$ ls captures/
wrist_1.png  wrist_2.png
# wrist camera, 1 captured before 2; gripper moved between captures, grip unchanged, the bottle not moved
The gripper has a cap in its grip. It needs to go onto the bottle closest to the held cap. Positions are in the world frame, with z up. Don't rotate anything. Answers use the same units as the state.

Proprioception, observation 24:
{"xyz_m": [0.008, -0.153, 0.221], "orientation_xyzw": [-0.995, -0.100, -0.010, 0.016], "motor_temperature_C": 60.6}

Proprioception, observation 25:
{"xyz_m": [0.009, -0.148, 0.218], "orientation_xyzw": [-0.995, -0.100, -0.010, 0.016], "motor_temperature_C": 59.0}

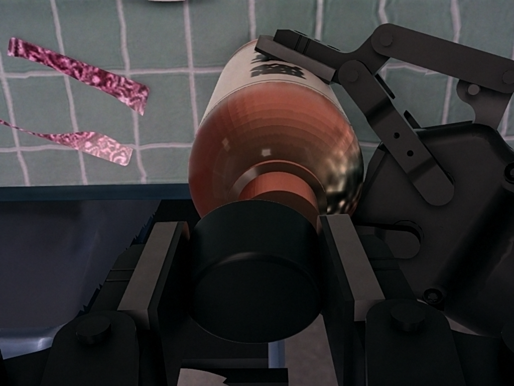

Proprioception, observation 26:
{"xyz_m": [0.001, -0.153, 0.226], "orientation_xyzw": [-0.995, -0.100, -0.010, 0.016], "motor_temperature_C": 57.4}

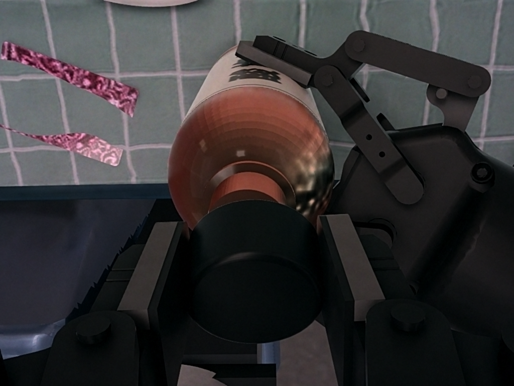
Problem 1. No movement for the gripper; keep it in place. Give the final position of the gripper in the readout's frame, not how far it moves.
[0.001, -0.153, 0.226]
